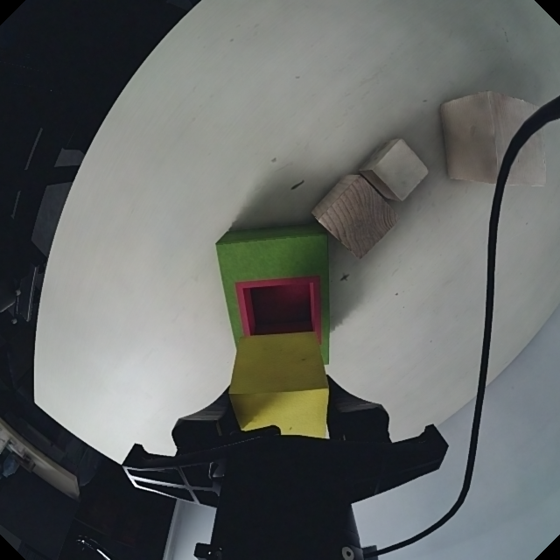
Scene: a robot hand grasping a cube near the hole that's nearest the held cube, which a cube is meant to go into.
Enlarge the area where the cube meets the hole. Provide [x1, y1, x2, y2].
[200, 280, 400, 480]
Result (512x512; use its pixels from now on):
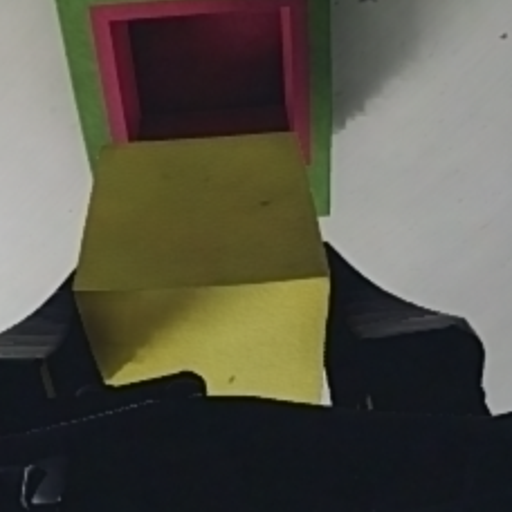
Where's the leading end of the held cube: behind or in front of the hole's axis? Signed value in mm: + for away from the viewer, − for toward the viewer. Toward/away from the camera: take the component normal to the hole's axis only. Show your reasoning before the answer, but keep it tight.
Leading end at (205, 211), hole at (206, 92)
Gap along the axis ≈ 35.4 mm
Pushed straight in, it lands at (205, 149)
Its miss has a component of 56.9 px away from the viewer
Scale that way ≈ 2.32 px/mm
Offset = 56.9 / 2.32 = 24.5 mm
So: 24.5
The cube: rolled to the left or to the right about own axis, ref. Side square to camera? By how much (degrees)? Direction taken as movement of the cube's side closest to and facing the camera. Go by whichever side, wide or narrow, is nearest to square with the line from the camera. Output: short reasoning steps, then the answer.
Across its leading end, its midline runs from (113, 216) to (297, 204)
Square to the camera, that would run from (112, 213) to (297, 208)
So it's rolled about 3° to the left
So: 3° left
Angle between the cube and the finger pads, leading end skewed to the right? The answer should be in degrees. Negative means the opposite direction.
0
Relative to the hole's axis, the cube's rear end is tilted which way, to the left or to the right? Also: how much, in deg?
1° right
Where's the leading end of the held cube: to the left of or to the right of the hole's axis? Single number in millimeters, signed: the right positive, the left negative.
0.0
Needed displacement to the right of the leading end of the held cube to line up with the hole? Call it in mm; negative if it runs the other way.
0.0
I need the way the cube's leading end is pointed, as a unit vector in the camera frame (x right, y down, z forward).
[-0.02, -0.39, 0.92]
